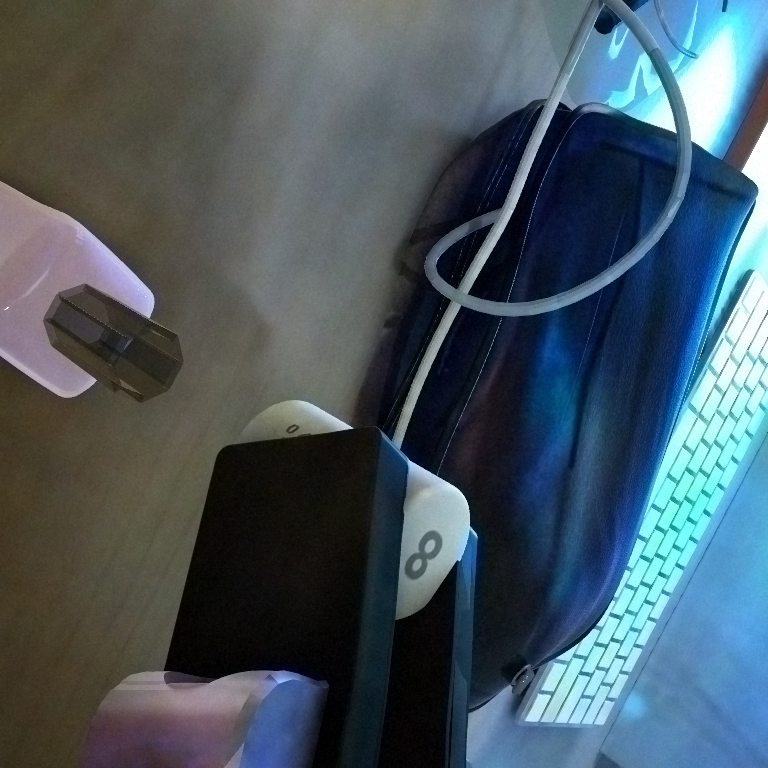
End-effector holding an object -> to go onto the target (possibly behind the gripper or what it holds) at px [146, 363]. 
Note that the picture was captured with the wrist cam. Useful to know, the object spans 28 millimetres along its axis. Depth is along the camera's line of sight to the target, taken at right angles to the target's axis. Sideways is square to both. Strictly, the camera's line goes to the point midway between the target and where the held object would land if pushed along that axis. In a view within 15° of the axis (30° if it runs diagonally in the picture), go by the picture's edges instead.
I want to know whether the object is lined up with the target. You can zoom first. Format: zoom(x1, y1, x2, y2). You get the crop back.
zoom(10, 220, 480, 690)
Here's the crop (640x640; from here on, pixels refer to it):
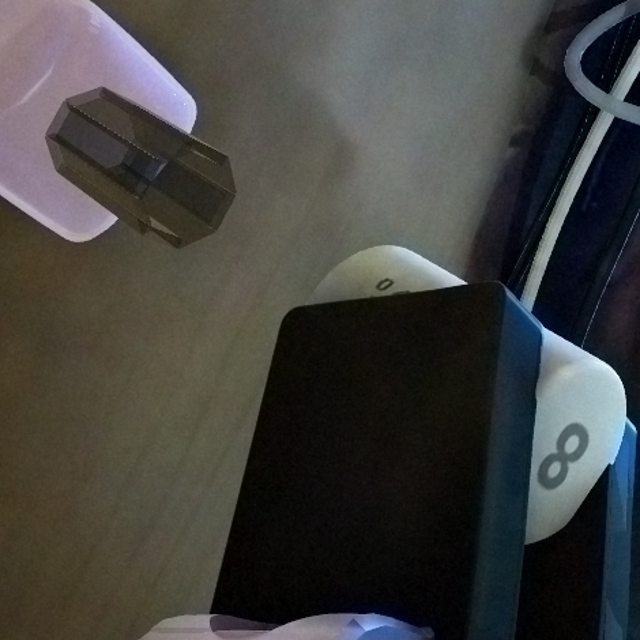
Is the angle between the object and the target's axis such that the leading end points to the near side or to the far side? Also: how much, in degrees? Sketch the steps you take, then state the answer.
If it were straight, the object would be seen about 47° from end-on
It's seen about 46° from end-on
Its rear end leans 47 - 46 = 1° to the near side, so its leading end points to the far side
Answer: 1 degree to the far side
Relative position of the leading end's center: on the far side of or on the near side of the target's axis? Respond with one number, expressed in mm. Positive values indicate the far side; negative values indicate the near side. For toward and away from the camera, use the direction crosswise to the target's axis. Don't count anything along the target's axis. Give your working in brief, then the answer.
Leading end at (366, 327), target at (186, 195)
Gap along the axis ≈ 33.3 mm
Pushed straight on, it lands at (200, 213)
Its miss has a component of 22.8 px to the far side
Scale that way ≈ 7.02 px/mm
Offset = 22.8 / 7.02 = 3.2 mm
Answer: 3.2
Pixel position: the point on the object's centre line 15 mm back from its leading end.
(465, 392)
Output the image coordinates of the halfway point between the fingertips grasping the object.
(480, 371)
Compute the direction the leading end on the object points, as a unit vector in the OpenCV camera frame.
[-0.69, -0.33, 0.65]
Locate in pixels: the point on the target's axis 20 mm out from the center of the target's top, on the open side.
(278, 258)
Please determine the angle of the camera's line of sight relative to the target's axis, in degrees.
35
